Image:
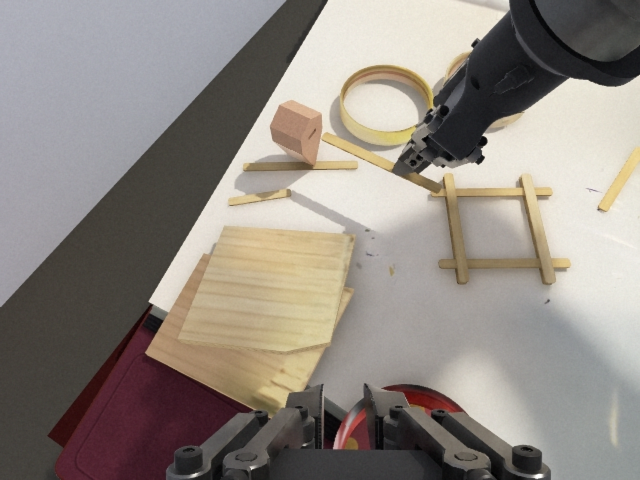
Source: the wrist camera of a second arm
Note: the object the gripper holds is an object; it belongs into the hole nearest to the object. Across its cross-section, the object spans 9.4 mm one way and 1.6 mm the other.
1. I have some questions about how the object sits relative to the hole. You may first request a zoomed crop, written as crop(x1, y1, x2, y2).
crop(290, 80, 390, 180)
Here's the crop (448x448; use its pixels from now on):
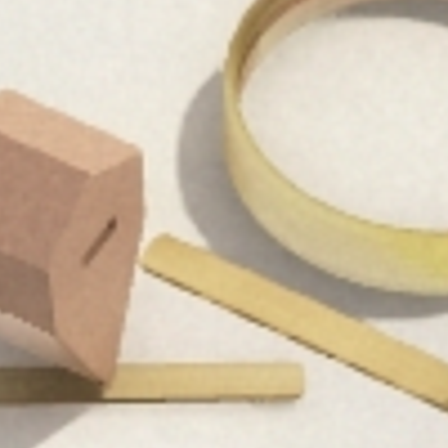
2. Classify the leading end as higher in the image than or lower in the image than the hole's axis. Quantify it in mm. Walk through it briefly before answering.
Leading end at [147, 248], hole at [99, 243]
Gap along the axis ≈ 11.5 mm
Pushed straight in, it lands at [97, 225]
Its miss has a component of 15.0 px up in the image
Scale that way ≈ 5.12 px/mm
Offset = 15.0 / 5.12 = 2.9 mm
So: 2.9 mm higher
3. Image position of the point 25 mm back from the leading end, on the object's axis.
[257, 299]
